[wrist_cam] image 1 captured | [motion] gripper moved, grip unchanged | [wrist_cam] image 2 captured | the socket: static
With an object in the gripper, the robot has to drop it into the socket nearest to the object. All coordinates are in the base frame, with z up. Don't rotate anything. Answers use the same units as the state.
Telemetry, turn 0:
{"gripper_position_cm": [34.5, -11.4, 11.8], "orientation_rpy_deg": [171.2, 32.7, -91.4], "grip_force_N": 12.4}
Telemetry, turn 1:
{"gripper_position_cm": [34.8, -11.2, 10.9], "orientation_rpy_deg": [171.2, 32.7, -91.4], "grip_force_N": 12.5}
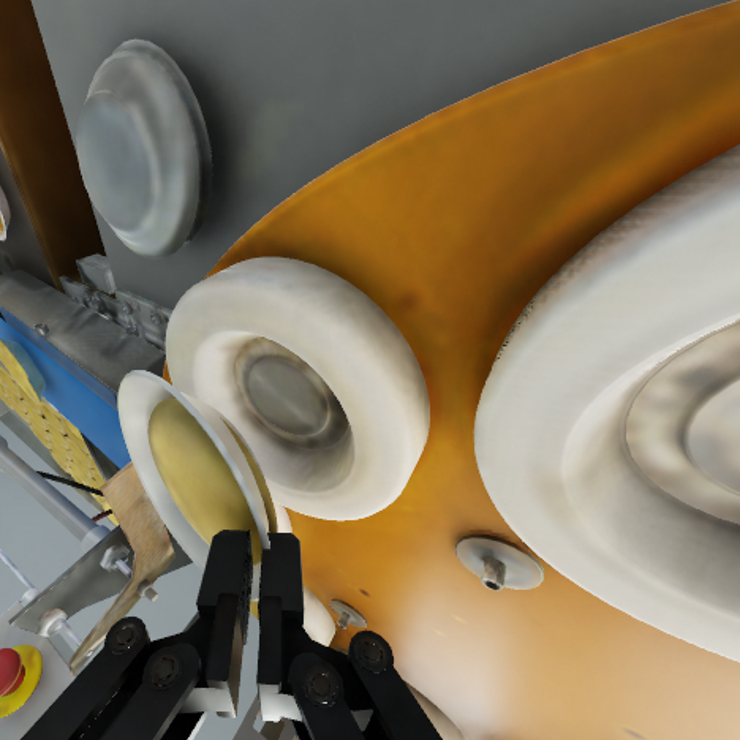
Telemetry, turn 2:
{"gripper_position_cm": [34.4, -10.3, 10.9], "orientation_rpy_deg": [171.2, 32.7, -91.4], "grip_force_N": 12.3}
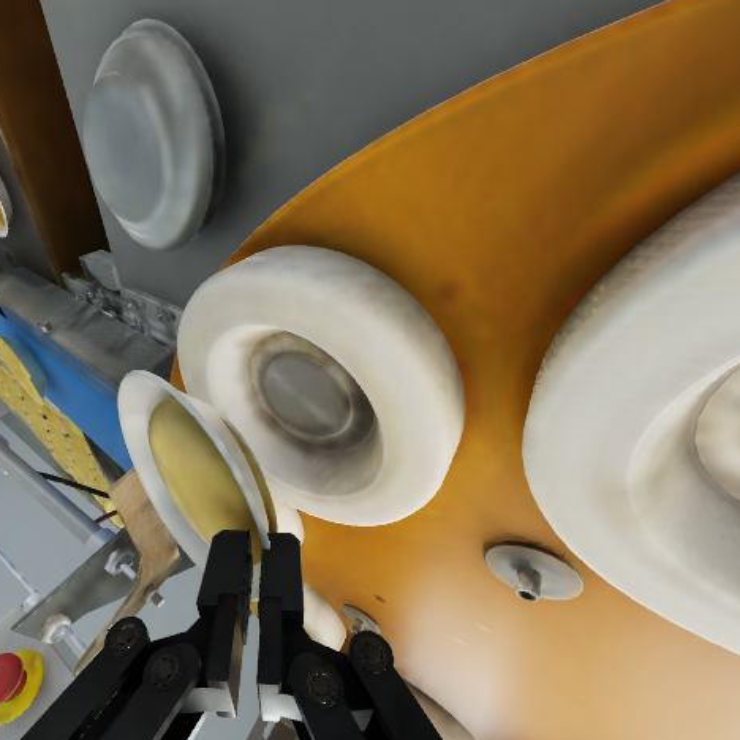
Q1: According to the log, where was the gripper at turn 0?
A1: [34.5, -11.4, 11.8]
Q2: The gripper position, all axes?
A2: [34.4, -10.3, 10.9]
